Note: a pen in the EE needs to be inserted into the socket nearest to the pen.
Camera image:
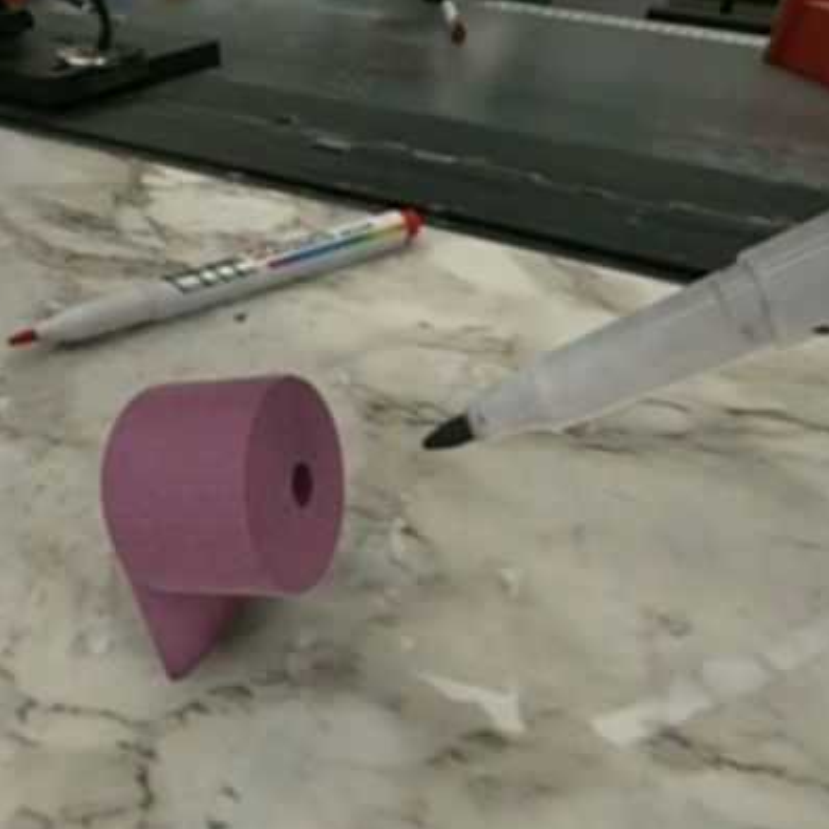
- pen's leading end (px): (422, 446)
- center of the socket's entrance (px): (302, 484)
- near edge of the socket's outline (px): (291, 485)
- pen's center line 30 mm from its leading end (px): (684, 336)
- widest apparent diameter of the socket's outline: 46 px
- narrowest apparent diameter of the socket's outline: 21 px
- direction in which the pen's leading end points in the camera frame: [-0.84, 0.33, 0.44]
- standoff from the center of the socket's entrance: 18.4 mm
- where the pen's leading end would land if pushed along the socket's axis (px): (284, 451)
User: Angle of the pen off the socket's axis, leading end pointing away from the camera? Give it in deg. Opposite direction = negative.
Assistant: +9
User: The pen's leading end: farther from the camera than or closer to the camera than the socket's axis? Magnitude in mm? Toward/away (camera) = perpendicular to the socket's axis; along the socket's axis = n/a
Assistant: closer, 4.8 mm
